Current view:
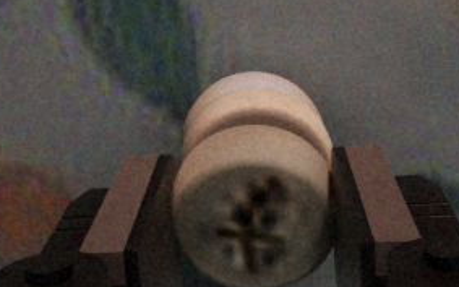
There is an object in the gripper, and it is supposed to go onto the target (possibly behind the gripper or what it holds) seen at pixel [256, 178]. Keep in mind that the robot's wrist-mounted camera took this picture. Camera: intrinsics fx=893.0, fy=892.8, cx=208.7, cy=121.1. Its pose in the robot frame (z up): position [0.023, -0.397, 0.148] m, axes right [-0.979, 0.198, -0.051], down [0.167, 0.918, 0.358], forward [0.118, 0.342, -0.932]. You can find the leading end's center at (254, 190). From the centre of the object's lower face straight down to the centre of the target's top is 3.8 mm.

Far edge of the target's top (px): (256, 246)
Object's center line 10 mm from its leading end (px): (254, 229)
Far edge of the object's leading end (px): (254, 253)
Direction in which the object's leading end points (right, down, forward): [0.05, -0.48, 0.87]
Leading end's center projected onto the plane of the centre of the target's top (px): (254, 179)
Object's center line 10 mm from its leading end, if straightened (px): (254, 220)
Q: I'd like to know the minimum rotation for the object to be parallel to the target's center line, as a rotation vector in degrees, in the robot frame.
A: [8, -2, 0]
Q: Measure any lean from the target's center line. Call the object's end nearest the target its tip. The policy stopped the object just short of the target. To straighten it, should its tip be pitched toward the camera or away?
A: Its tip should be pitched away from the camera.
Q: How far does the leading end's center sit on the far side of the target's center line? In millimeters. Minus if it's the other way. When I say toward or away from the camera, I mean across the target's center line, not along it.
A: 0.2
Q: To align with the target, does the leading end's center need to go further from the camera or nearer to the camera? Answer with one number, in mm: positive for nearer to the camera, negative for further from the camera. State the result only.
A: 0.2
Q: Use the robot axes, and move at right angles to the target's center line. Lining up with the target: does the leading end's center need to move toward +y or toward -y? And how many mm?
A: -y, 0.1 mm
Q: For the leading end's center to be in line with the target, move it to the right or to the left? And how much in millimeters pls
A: Right, 0.3 mm
